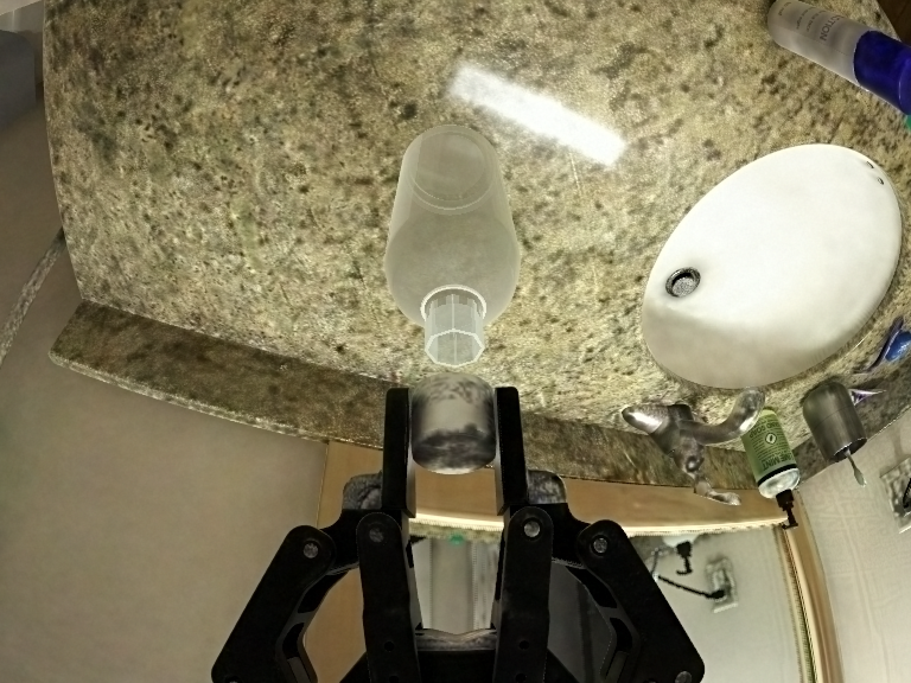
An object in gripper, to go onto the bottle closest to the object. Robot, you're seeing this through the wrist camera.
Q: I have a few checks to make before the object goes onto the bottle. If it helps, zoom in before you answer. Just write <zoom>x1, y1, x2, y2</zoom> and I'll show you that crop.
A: <zoom>330, 230, 580, 480</zoom>
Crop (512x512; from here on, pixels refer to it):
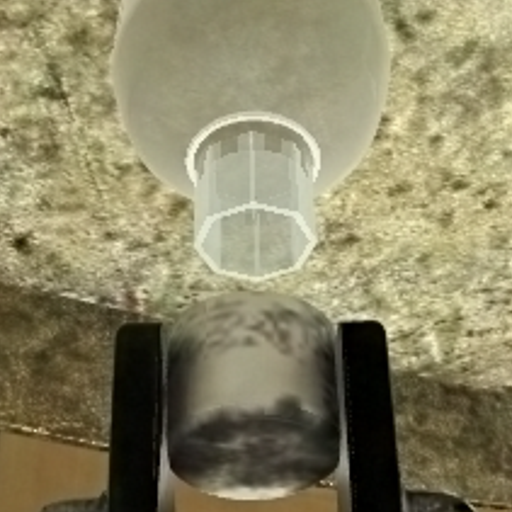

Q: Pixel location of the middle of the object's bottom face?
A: (251, 347)

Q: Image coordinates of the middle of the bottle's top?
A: (255, 244)

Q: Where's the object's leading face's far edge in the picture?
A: (252, 396)

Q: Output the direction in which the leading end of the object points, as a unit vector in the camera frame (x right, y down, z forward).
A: [-0.02, -0.70, 0.72]

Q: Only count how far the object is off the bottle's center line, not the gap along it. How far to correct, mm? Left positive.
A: -0.8 mm

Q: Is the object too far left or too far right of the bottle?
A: left

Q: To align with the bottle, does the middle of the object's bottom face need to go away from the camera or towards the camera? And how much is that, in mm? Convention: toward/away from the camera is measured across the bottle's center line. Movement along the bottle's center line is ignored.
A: away, 3.5 mm

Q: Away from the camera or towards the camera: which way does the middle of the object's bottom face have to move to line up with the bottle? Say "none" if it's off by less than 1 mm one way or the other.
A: away

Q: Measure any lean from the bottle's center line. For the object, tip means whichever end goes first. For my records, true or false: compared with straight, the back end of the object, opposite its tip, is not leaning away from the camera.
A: True

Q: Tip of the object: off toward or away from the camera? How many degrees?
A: Away, 4.1°
